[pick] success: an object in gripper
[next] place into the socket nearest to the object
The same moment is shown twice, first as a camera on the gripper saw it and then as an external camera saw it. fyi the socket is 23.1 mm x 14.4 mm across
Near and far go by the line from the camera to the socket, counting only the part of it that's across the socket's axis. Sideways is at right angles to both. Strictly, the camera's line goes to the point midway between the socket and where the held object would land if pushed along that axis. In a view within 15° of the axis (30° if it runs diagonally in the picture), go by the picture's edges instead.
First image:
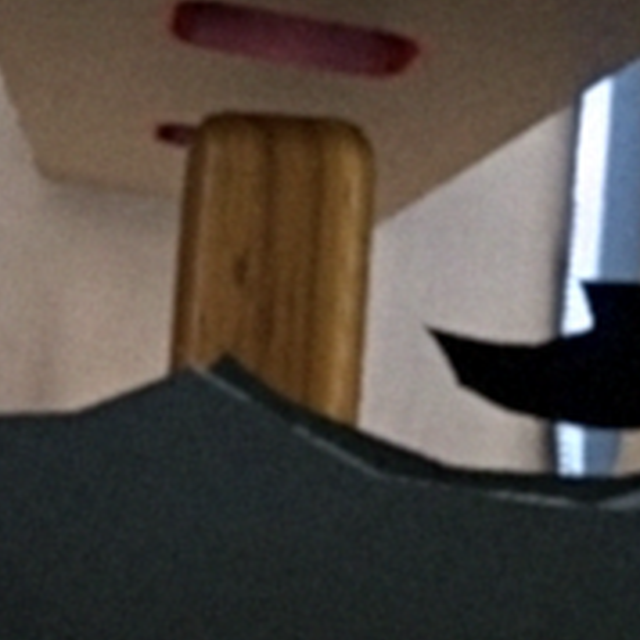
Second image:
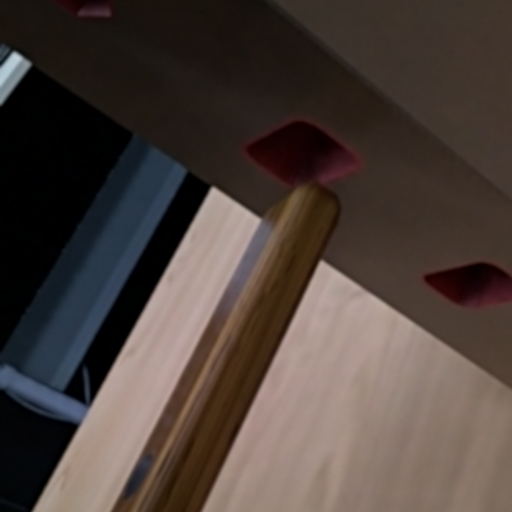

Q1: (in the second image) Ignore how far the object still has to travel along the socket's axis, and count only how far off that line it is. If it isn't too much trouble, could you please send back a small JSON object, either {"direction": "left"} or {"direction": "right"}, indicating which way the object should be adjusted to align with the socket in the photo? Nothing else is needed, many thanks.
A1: {"direction": "left"}
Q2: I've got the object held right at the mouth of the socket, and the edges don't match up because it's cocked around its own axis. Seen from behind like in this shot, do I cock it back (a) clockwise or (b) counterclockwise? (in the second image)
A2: a
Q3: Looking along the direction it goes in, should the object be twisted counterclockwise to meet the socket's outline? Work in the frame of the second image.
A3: No.
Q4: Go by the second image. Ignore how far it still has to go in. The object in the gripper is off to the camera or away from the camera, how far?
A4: Away from the camera, 1 mm.
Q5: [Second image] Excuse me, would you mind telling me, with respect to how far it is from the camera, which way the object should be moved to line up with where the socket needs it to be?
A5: Nearer the camera
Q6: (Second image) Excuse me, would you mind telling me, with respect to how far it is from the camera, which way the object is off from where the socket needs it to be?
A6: Too far from the camera
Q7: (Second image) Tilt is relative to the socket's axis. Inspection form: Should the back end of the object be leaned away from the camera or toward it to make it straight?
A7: The back end should be leaned 4° away from the camera.
